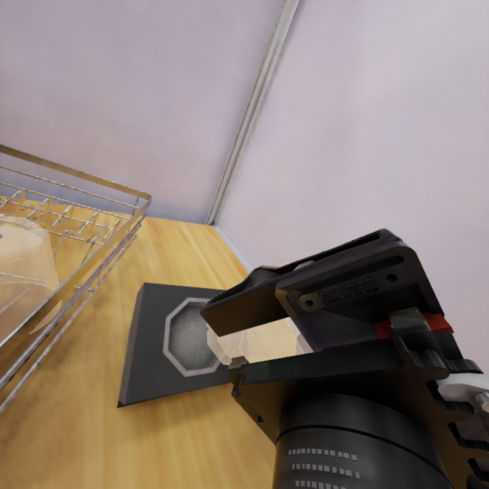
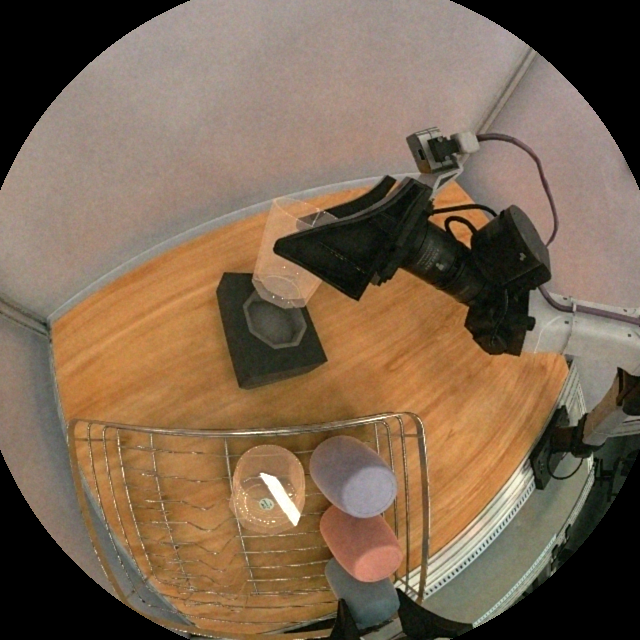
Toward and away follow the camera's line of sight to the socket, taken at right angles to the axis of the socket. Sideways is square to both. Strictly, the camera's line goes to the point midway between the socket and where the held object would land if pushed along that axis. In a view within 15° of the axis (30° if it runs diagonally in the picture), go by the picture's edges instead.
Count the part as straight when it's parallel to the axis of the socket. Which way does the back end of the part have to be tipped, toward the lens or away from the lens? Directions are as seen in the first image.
Toward the lens

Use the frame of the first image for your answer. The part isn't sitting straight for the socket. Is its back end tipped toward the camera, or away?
Away

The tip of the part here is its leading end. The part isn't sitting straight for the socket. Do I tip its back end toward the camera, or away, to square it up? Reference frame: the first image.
Toward

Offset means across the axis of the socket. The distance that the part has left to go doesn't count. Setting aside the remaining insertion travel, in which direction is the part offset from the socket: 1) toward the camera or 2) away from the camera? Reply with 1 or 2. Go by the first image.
2

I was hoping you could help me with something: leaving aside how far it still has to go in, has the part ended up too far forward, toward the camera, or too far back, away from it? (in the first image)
back
